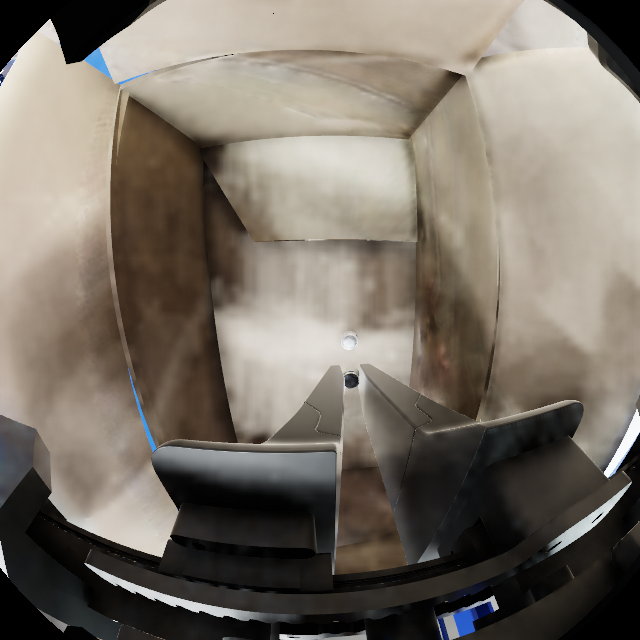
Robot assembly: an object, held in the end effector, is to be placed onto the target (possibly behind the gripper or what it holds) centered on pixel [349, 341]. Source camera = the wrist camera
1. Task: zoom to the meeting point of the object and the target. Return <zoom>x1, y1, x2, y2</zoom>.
<zoom>300, 320, 400, 420</zoom>
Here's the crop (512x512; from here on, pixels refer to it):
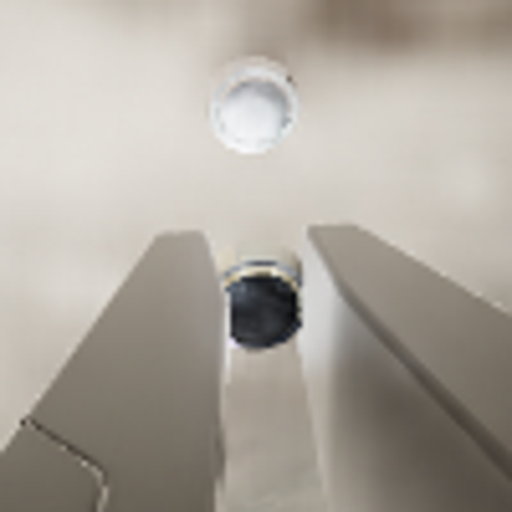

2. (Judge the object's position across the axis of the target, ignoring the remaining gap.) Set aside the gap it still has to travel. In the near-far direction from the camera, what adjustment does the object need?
Move it nearer the camera.

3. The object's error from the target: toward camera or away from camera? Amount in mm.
Away from camera, 4.7 mm.

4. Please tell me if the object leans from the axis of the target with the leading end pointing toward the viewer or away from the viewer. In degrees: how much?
Can't tell exactly from this view: somewhere between 26° toward and 6° away. I'd look again from closer, or from another side.

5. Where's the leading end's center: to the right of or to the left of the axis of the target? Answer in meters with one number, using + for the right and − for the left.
-0.0042

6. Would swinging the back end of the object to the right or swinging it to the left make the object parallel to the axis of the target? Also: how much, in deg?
Can't tell exactly from this view: probably between 10° left and 20° right. A closer look or another angle would help.
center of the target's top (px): (255, 112)
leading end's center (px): (252, 286)
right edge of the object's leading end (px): (306, 270)
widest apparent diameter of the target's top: 92 px
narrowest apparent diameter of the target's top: 86 px
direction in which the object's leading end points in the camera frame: [-0.03, -0.33, 0.94]
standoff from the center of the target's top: 0.0246 m
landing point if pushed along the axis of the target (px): (224, 169)
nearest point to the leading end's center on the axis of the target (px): (289, 218)
